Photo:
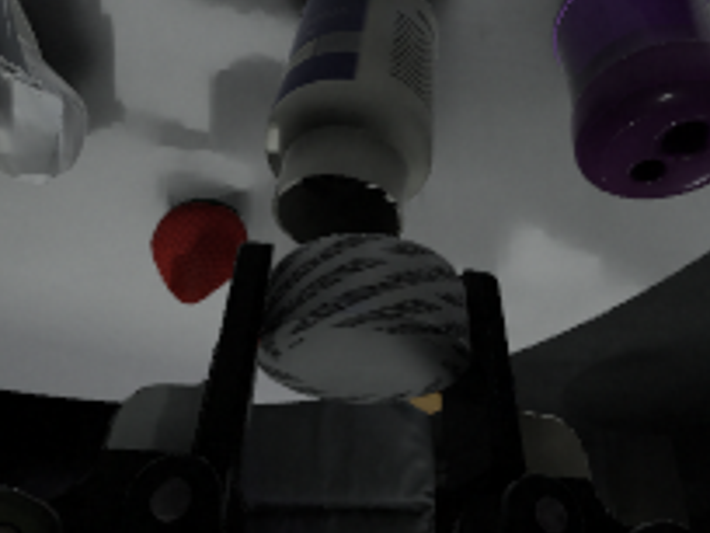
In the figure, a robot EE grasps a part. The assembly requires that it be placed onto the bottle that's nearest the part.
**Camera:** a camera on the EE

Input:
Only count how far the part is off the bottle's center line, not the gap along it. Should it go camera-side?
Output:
No.
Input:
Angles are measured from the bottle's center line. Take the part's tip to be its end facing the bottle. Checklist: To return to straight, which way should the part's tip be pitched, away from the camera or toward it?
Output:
The tip should be pitched 3° toward the camera.
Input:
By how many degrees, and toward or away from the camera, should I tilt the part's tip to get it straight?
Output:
3 degrees, toward the camera.
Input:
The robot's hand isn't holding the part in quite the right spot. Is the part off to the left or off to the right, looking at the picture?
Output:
It's off to the right.
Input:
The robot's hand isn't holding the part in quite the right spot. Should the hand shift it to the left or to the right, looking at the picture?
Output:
It should shift it to the left.
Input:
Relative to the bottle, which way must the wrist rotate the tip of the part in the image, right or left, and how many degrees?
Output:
Right, 4 degrees
